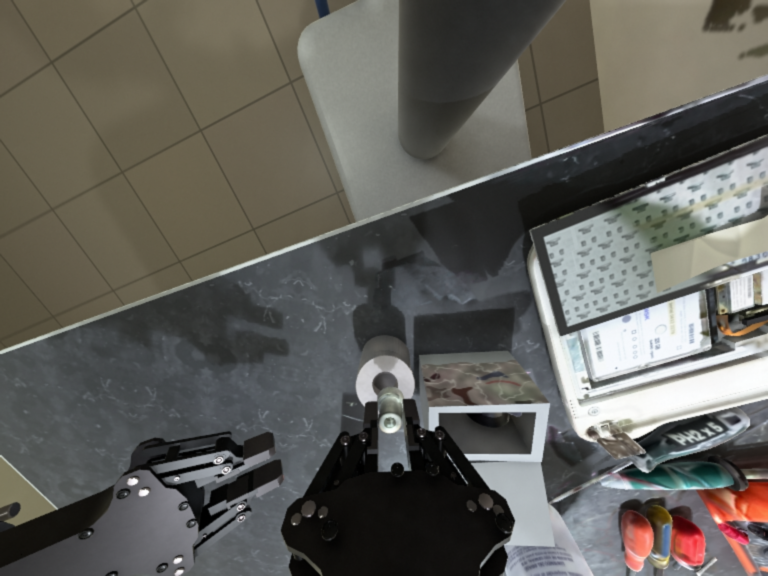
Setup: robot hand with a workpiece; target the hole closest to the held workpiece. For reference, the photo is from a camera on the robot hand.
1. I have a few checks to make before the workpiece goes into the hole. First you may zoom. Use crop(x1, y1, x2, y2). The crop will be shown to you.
crop(350, 350, 450, 450)
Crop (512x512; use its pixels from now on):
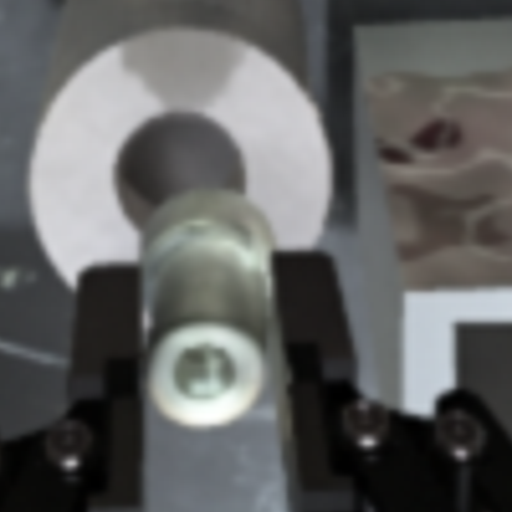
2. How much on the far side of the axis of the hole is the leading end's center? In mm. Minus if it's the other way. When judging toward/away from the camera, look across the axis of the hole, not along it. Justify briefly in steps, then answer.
Leading end at (208, 249), hole at (180, 179)
Gap along the axis ≈ 20.5 mm
Pushed straight in, it lands at (199, 195)
Its miss has a component of 18.6 px to the far side
Scale that way ≈ 6.21 px/mm
Offset = 18.6 / 6.21 = 3.0 mm
So: 3.0
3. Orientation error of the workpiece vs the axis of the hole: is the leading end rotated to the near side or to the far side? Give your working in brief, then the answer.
If it were straight, the workpiece would be seen about 23° from end-on
It's seen about 36° from end-on
Its back end leans 36 - 23 = 13° to the far side, so its leading end points to the near side
So: Near side
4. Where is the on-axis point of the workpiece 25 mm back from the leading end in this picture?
(221, 375)
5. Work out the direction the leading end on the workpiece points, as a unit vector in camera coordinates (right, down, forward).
[-0.04, -0.21, 0.98]
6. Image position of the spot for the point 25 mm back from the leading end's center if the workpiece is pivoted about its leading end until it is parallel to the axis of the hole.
(221, 332)
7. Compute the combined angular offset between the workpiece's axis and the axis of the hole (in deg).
13 degrees
